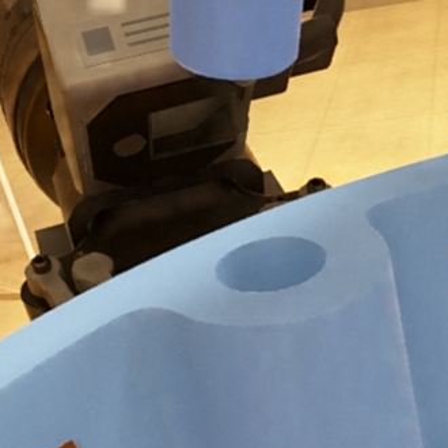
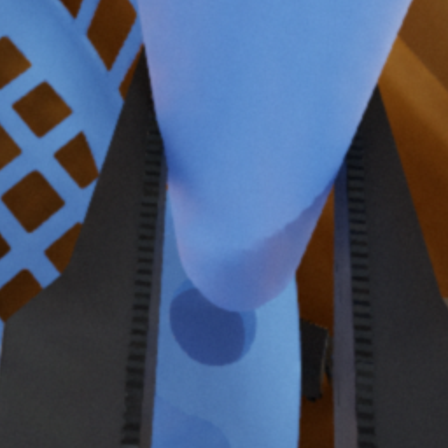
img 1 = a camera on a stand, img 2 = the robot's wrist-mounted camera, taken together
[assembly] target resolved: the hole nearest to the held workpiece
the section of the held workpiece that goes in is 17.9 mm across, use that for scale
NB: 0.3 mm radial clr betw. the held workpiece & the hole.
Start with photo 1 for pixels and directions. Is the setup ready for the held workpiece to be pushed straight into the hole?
No. Swing the held workpiece's upper end 11 deg left and 5 deg away from the camera, pivoting on its leading end. Move the held workpiece 1 mm right and 2 mm away from the camera. Then push it straight in.
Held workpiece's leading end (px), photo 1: (233, 58)
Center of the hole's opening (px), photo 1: (270, 263)
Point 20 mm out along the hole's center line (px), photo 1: (254, 146)
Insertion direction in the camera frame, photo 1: [0.17, 0.77, 0.62]
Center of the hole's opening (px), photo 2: (212, 318)
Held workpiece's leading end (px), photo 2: (236, 261)
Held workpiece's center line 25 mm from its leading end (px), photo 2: (239, 236)
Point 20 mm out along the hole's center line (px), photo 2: (230, 292)
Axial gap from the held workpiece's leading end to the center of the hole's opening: 34 mm
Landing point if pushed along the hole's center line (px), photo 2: (206, 306)
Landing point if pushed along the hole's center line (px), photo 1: (263, 270)
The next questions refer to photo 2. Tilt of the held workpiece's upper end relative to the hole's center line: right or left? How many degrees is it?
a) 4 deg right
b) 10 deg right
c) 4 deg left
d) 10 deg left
d
